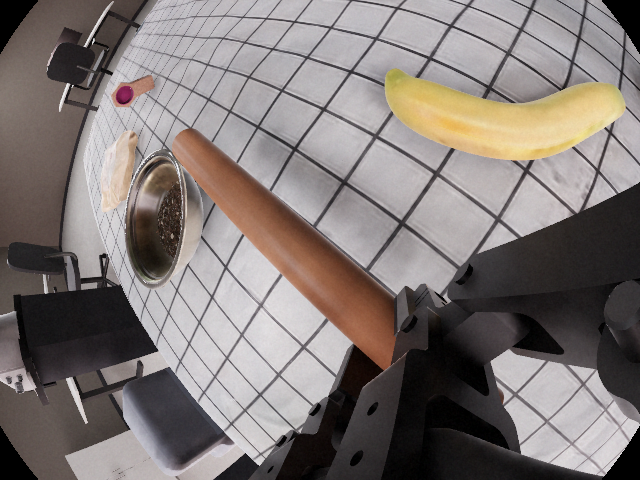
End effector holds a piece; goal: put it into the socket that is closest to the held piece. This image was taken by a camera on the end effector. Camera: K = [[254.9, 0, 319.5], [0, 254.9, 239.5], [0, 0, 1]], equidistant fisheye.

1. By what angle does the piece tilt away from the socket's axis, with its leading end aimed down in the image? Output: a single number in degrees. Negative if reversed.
-1

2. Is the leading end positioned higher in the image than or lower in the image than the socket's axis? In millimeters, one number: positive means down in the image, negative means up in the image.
-5.9

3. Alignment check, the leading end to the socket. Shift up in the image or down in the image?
Down

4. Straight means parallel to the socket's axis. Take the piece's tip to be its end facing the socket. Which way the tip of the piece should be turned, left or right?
It should be turned to the left.

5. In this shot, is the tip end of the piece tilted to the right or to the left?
It's tilted to the right.
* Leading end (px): [187, 144]
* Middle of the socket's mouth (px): [124, 95]
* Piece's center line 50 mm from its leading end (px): [217, 174]
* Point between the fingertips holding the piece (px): [394, 338]

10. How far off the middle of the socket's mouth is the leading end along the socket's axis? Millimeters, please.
Unclear from this far: roughly 231 to 277 mm. A closer look would settle it.
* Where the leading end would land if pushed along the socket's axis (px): [121, 93]
